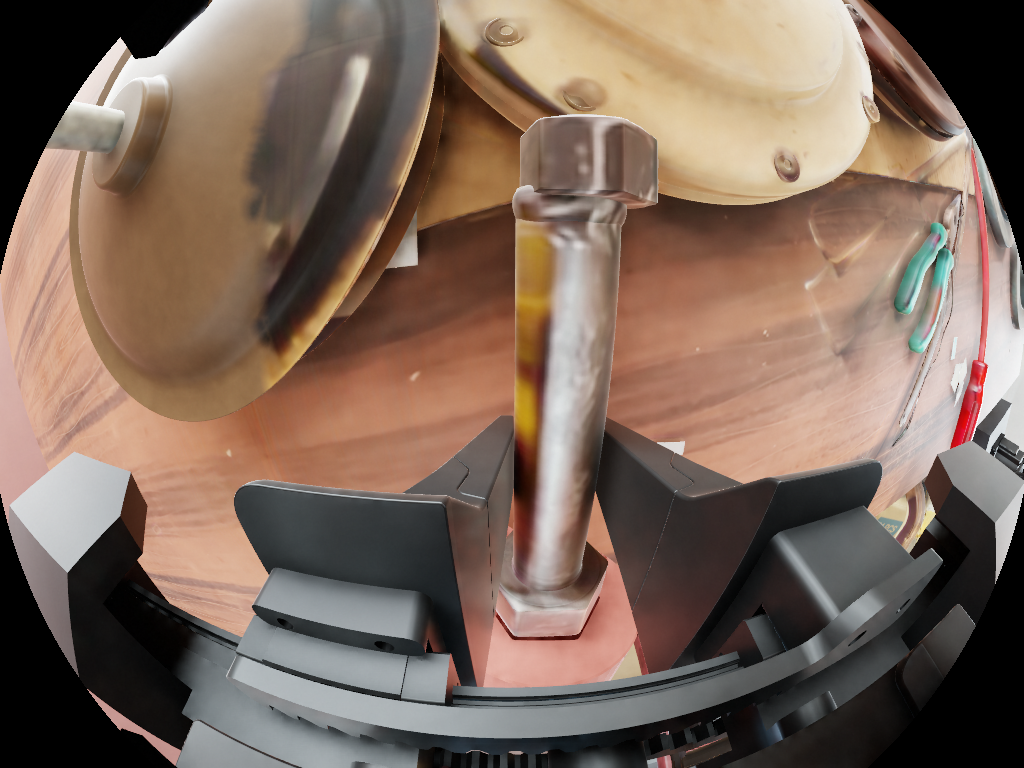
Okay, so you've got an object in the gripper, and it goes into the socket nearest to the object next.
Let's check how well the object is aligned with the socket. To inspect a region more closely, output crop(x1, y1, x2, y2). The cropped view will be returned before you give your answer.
crop(220, 100, 810, 690)
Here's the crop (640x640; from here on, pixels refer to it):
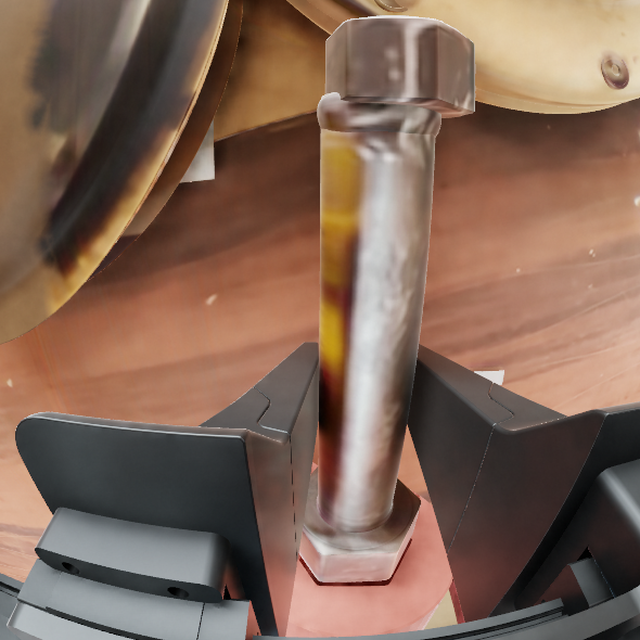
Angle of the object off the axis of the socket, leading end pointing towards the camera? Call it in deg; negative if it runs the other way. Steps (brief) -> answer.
Leading end at x=351, y=537
50 mm back along its center line: x=362, y=429
If it were straight, that would be at x=372, y=422
The difference has a component of 8.3 px nearer to the camera
At about 2.11 px/mm, that's 8.3 / 2.11 = 3.9 mm
Its back end leans asin(3.9 / 50) = 4° that way, so its leading end points further from the camera
Answer: -4
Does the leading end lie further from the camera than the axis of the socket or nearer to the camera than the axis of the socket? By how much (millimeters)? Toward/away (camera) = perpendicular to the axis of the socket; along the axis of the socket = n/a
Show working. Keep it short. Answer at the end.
Leading end at x=351, y=537, socket at x=349, y=540
Gap along the axis ≈ 2.2 mm
Pushed straight in, it lands at x=350, y=541
Its miss has a component of 0.4 px nearer to the camera
Scale that way ≈ 2.15 px/mm
Offset = 0.4 / 2.15 = 0.2 mm
Answer: 0.2 mm nearer
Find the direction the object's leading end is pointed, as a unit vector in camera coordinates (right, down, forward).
[0.00, 0.93, 0.37]
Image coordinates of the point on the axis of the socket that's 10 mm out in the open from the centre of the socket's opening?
x=353, y=523
